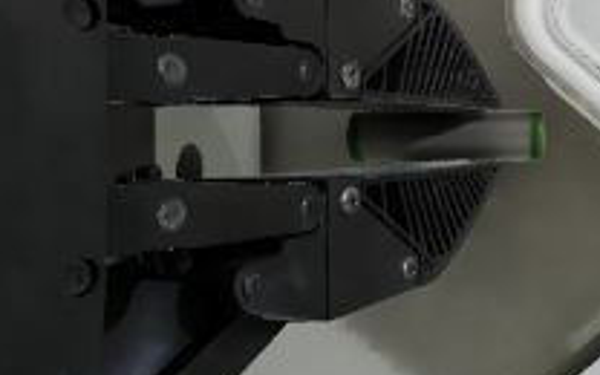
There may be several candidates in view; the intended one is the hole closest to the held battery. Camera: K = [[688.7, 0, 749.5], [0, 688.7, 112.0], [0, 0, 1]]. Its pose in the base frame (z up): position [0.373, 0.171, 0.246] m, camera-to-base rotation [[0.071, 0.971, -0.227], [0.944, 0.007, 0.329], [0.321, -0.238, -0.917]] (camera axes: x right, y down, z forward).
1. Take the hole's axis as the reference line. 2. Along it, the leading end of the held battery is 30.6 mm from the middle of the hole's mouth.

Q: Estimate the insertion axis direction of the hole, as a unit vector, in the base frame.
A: [0.00, -1.00, 0.00]
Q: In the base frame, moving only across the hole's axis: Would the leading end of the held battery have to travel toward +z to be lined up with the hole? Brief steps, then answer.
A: Move toward the bottom of the picture ≈ 8.9 mm, along [0.98, 0.00, -0.19]
Move further from the camera ≈ -12.2 mm, along [-0.19, 0.00, -0.98]
z: 8.9 × -0.19 + -12.2 × -0.98 = 10.3 mm
Answer: Yes
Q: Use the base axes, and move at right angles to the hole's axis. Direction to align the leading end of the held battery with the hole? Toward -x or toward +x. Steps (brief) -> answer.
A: Move toward the bottom of the picture ≈ 8.9 mm, along [0.98, 0.00, -0.19]
Move further from the camera ≈ -12.2 mm, along [-0.19, 0.00, -0.98]
x: 8.9 × 0.98 + -12.2 × -0.19 = 11.0 mm
Answer: +x
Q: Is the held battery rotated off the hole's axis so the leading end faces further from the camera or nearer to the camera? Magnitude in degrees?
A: 4 degrees further
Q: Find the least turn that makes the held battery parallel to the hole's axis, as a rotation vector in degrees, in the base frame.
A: [-4, 0, 1]
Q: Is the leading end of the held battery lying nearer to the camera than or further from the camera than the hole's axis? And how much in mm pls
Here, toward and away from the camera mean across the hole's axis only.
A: 12.2 mm further
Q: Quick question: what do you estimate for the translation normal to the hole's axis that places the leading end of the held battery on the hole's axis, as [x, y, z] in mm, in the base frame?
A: [11.0, 0.0, 10.3]
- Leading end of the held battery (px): [348, 136]
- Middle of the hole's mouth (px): [189, 174]
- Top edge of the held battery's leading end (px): [349, 112]
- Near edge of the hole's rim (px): [175, 175]
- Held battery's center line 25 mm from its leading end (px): [449, 136]
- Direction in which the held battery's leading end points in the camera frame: [-0.97, 0.00, -0.26]
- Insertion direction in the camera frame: [-0.94, -0.01, -0.33]
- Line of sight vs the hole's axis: 70 degrees
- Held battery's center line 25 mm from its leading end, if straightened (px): [450, 136]
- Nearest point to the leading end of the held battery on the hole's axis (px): [337, 171]
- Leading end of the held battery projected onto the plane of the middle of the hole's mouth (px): [212, 137]
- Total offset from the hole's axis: 15.1 mm
